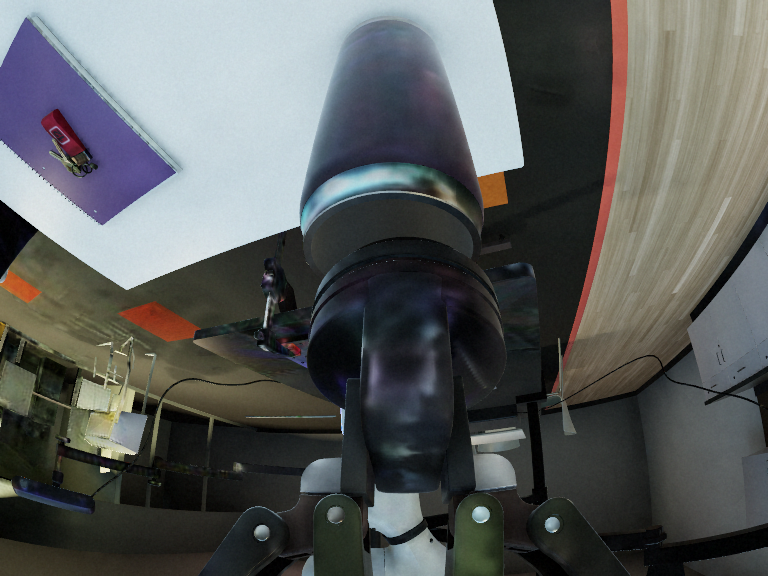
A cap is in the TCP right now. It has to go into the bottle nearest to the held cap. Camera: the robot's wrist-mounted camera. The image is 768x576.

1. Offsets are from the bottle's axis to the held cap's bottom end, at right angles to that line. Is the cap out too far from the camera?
Yes

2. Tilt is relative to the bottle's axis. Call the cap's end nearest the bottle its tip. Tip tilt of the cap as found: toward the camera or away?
As found, the tip is tilted 21° away from the camera.

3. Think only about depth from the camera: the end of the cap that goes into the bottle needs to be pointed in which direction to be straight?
Toward the camera

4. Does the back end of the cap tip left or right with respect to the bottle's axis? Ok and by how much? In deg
Left, 1 degree

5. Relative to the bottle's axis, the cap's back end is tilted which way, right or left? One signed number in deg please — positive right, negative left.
-1

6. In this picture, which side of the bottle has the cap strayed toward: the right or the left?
It has strayed toward the right.

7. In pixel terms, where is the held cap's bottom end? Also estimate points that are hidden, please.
(405, 305)

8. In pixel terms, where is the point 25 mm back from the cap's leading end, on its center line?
(406, 348)

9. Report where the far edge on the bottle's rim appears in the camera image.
(394, 295)

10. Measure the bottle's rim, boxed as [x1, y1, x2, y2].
[311, 199, 473, 295]

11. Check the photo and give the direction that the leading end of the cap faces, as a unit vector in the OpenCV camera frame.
[0.03, -0.63, 0.78]

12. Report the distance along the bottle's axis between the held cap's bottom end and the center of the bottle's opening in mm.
17.3 mm

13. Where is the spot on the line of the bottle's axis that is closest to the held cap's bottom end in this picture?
(392, 291)

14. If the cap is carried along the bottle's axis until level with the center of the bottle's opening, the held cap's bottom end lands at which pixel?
(404, 271)
